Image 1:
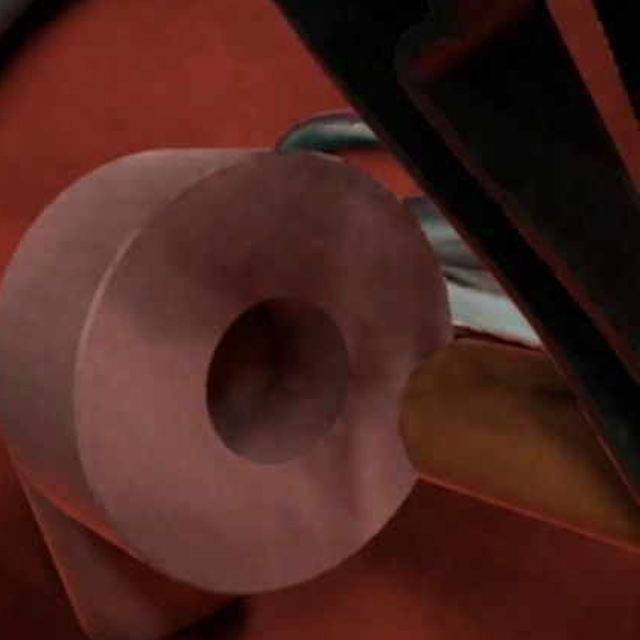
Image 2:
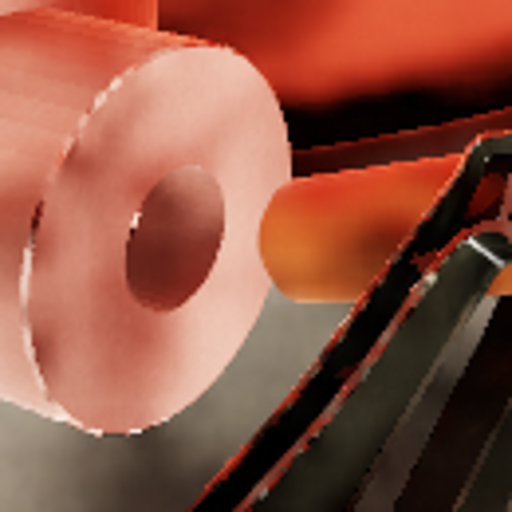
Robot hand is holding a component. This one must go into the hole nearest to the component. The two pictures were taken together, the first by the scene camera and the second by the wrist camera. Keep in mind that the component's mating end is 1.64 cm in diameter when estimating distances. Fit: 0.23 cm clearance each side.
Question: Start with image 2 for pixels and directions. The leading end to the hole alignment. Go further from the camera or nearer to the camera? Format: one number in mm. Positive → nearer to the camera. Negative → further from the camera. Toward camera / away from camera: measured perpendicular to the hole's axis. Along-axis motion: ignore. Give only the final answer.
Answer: -4.6
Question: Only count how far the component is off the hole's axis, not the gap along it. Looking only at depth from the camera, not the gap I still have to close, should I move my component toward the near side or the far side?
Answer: Toward the far side.
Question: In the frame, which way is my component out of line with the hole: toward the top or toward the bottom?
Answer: top
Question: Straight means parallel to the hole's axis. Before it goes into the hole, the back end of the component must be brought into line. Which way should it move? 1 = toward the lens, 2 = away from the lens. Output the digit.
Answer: 2
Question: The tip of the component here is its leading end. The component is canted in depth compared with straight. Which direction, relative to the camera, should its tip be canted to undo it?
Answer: Toward the camera
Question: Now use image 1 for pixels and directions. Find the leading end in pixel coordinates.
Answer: [416, 401]
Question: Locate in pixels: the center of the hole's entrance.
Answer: [279, 381]
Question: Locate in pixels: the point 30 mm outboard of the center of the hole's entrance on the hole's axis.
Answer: [446, 430]
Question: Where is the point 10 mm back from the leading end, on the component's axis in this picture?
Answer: [499, 423]
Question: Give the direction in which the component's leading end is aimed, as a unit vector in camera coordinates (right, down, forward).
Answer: [-0.67, -0.28, 0.68]
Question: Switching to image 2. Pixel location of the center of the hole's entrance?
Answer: [177, 239]
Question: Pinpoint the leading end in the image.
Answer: [279, 243]
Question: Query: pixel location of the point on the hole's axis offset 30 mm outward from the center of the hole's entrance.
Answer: [362, 293]
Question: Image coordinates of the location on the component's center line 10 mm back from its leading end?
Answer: [340, 237]
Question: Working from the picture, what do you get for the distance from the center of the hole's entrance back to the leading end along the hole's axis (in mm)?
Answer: 18.6
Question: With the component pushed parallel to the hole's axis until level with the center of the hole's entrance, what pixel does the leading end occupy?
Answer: [165, 211]
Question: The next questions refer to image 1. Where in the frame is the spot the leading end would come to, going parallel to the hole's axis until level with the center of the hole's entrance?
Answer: [317, 374]
